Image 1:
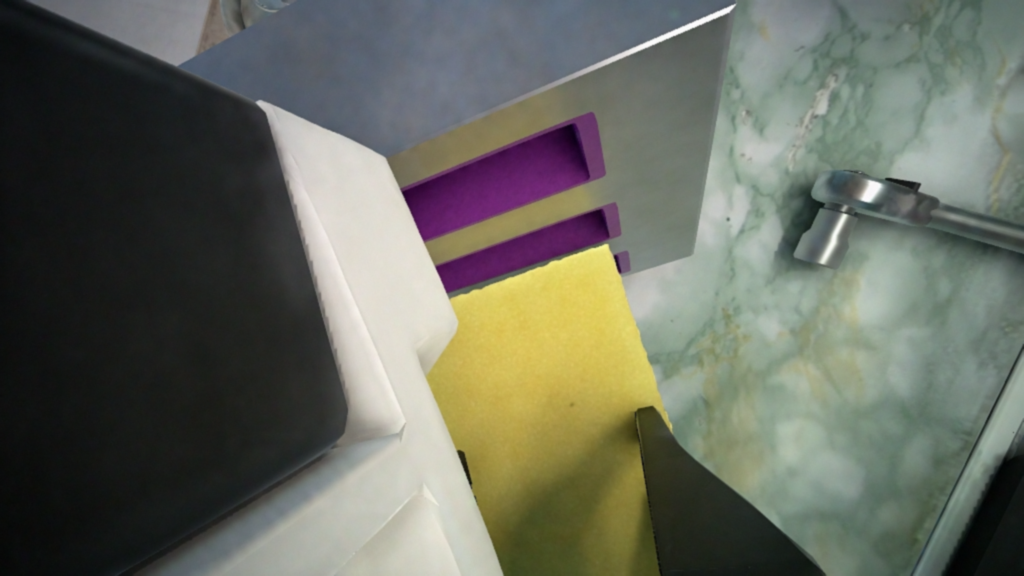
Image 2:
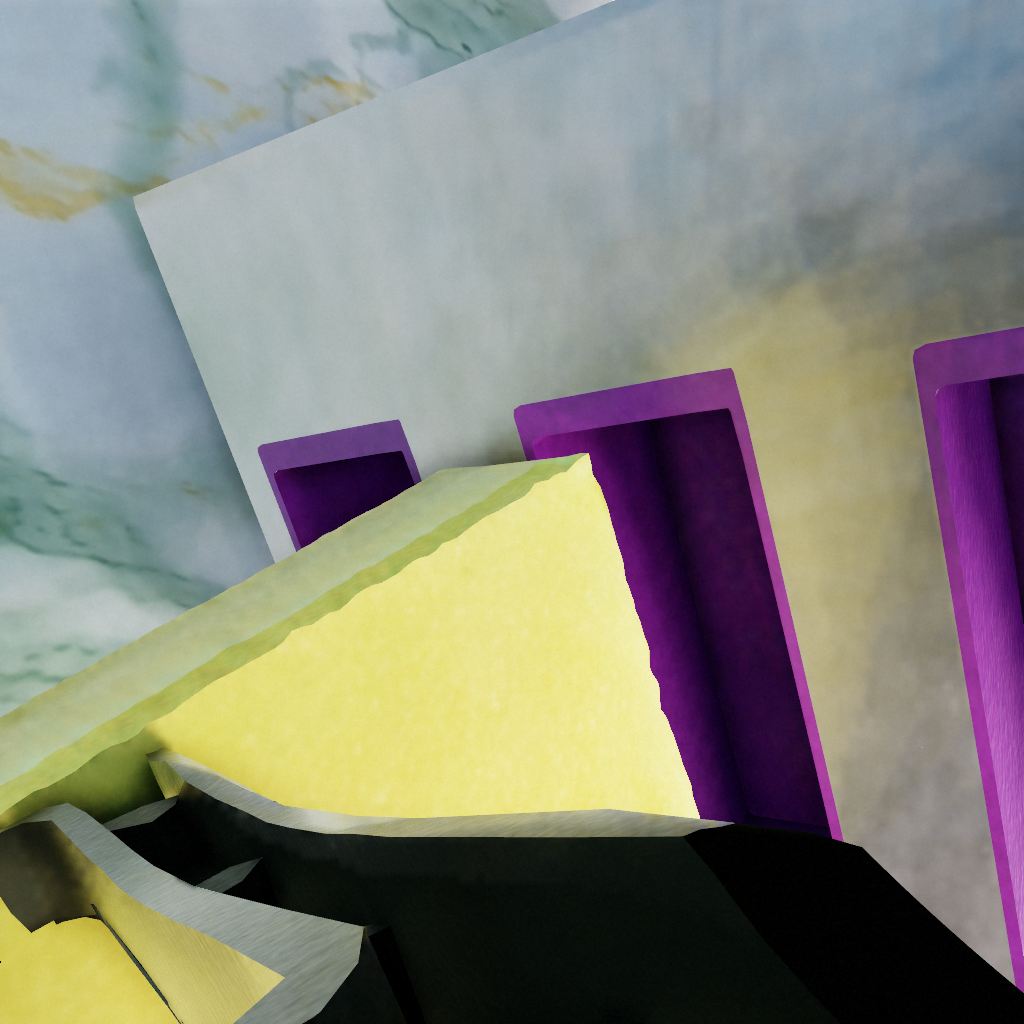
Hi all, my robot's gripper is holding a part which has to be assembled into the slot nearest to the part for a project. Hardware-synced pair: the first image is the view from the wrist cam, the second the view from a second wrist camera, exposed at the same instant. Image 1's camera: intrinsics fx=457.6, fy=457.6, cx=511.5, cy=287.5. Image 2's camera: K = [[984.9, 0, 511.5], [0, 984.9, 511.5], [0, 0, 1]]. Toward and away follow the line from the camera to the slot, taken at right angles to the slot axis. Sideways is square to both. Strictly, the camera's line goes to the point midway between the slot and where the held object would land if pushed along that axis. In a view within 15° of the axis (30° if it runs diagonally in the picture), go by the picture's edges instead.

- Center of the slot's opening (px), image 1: (496, 261)
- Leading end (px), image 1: (507, 282)
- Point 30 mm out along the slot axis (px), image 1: (517, 356)
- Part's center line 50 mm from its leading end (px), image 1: (553, 434)
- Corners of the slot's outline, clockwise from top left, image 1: (376, 287), (602, 207), (611, 237), (414, 303)
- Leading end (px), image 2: (609, 738)
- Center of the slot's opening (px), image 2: (705, 726)
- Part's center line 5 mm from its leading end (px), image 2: (582, 764)
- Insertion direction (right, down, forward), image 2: [0.50, -0.41, 0.76]
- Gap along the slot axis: 4.0 mm
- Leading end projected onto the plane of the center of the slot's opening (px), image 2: (624, 718)
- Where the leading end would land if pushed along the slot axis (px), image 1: (505, 271)
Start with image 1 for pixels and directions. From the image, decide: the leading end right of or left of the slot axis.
Right
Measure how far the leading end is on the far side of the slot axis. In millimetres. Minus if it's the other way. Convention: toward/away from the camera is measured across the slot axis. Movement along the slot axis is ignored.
+9.6
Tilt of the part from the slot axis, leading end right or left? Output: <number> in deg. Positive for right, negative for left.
-3
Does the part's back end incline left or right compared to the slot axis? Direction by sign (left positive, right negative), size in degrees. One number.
-3
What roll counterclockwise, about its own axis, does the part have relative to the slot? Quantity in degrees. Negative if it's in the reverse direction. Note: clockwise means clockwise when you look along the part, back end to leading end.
+1
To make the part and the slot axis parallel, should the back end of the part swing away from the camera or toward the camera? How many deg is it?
Toward, 11 degrees
